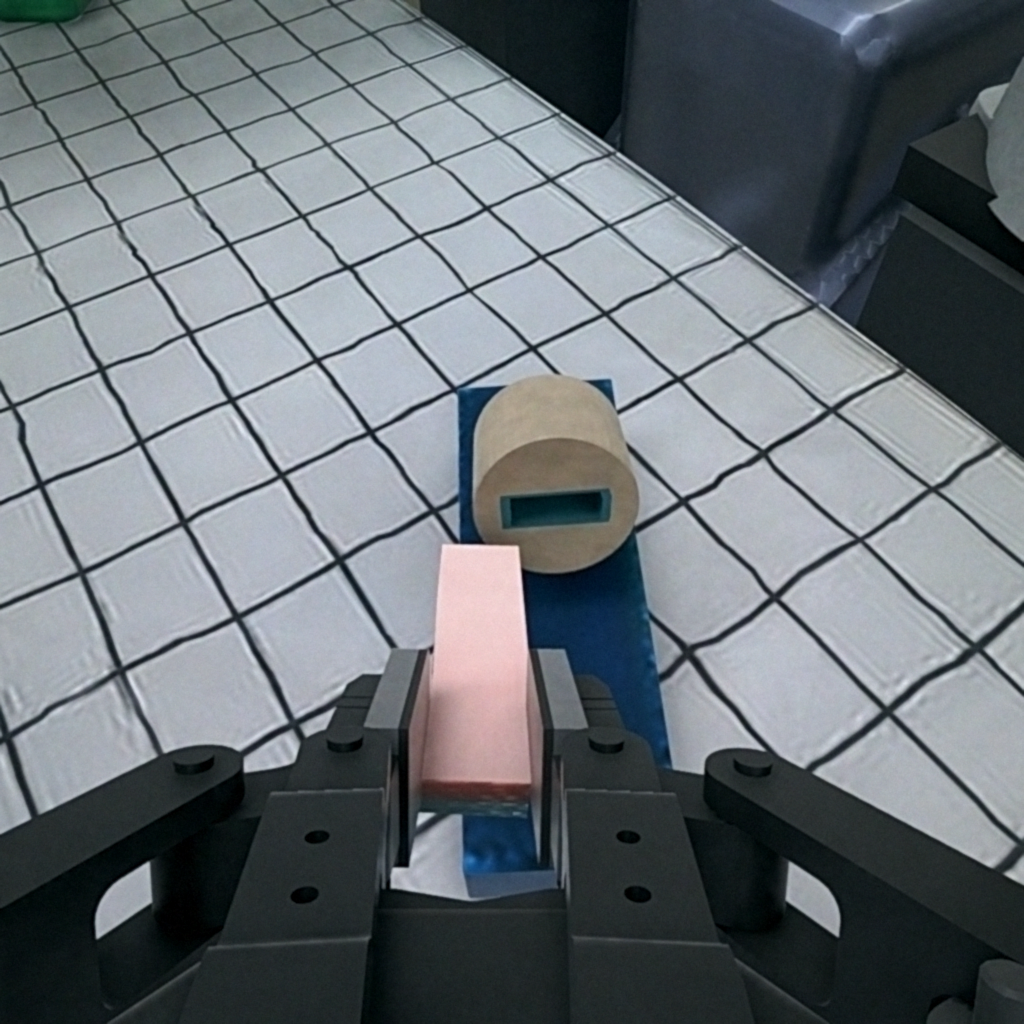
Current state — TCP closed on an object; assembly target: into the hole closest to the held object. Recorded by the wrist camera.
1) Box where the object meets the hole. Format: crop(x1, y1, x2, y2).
crop(200, 430, 650, 880)
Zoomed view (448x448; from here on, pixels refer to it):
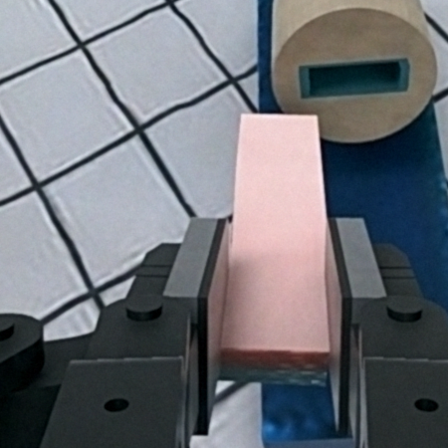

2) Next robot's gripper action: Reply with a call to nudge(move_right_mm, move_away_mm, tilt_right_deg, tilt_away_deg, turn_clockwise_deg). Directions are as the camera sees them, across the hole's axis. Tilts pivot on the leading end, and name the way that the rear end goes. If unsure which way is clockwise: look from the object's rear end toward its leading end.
nudge(19.7, -3.1, 0, 3, -6)
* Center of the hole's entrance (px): (354, 78)
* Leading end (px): (279, 120)
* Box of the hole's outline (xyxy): [307, 61, 400, 95]
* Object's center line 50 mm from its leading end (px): (277, 264)
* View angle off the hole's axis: 35°
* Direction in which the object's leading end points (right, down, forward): [-0.02, -0.53, 0.85]
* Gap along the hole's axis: 11.8 mm
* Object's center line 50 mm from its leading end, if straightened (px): (278, 272)
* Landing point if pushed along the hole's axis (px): (279, 92)
